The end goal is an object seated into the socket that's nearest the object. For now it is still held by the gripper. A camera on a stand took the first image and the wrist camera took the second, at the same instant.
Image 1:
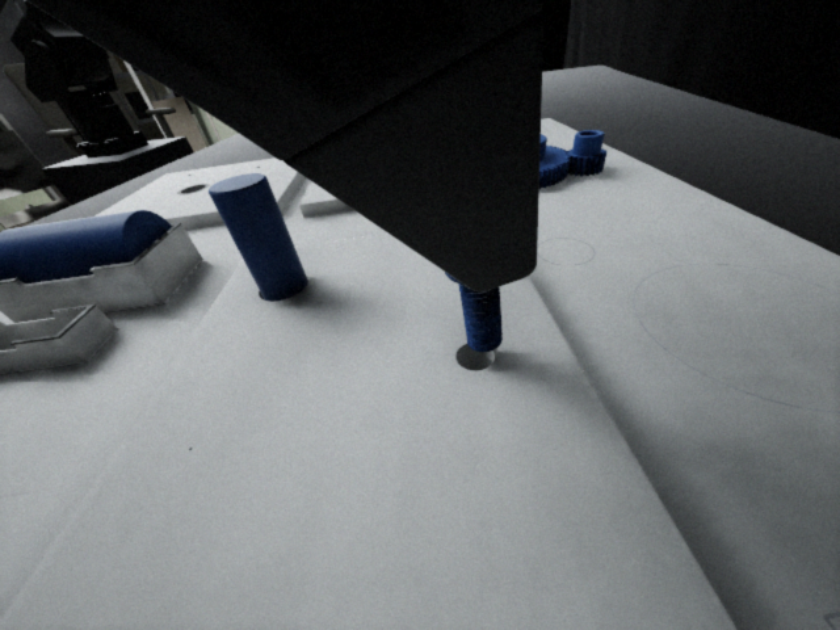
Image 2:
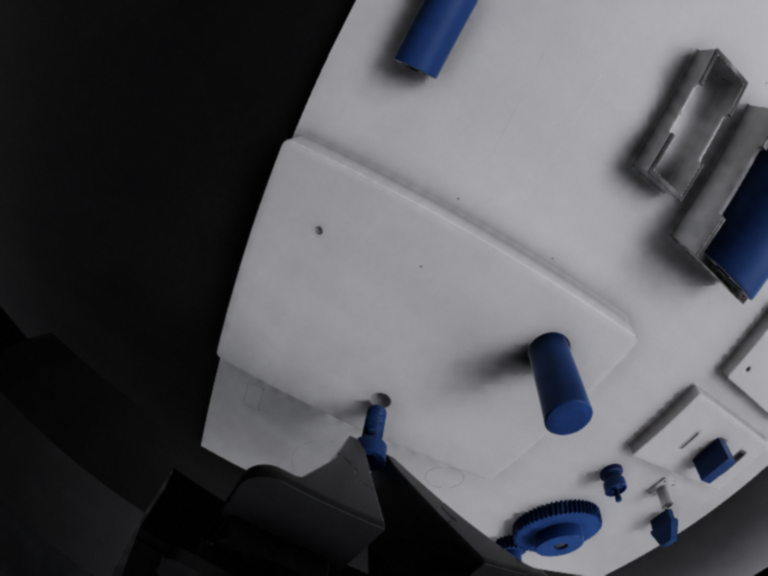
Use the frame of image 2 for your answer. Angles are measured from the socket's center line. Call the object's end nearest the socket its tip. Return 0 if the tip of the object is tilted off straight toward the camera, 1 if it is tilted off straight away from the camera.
1

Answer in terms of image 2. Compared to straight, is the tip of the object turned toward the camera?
No

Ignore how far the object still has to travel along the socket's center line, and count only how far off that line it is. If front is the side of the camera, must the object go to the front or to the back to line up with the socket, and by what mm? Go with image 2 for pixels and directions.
To the front, 2.5 mm.
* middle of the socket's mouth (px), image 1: (474, 355)
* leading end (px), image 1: (484, 340)
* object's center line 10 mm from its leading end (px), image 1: (481, 307)
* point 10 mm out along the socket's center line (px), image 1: (474, 325)
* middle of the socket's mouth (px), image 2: (380, 400)
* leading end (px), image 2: (377, 411)
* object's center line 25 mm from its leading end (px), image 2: (368, 455)
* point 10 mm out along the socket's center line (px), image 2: (376, 417)
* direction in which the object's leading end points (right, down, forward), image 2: [0.11, -0.41, 0.90]
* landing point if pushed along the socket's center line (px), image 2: (378, 404)
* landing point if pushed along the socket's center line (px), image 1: (484, 352)
